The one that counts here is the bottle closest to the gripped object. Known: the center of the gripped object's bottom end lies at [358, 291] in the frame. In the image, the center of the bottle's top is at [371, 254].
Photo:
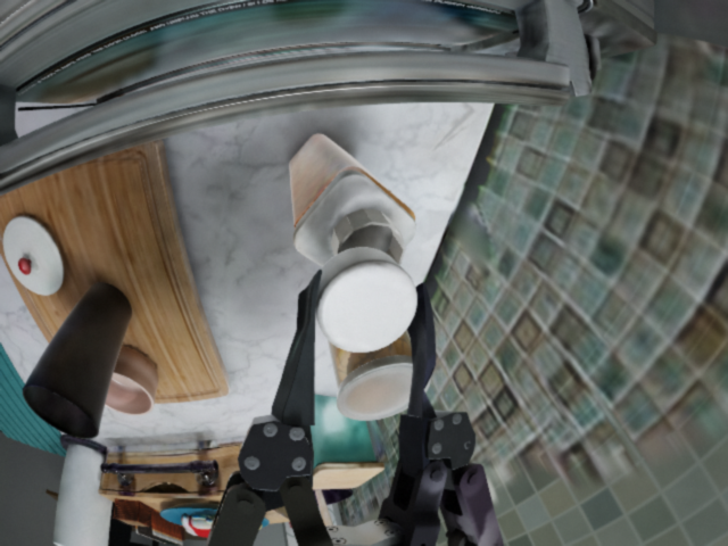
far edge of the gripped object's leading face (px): [375, 325]
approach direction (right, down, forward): [-0.24, -0.55, 0.80]
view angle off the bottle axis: 35°
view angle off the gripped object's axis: 29°
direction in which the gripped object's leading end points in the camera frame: [-0.26, -0.37, 0.89]
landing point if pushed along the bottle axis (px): [347, 263]

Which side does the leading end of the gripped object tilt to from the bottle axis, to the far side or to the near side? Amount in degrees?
far side, 11°

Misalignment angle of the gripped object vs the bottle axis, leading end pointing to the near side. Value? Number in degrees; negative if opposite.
-11

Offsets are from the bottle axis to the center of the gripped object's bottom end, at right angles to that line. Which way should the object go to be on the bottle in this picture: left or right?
right

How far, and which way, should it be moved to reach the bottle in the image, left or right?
12.9 mm right

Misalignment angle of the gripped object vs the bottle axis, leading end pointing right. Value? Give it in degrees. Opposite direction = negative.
-5

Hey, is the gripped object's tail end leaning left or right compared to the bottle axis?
right
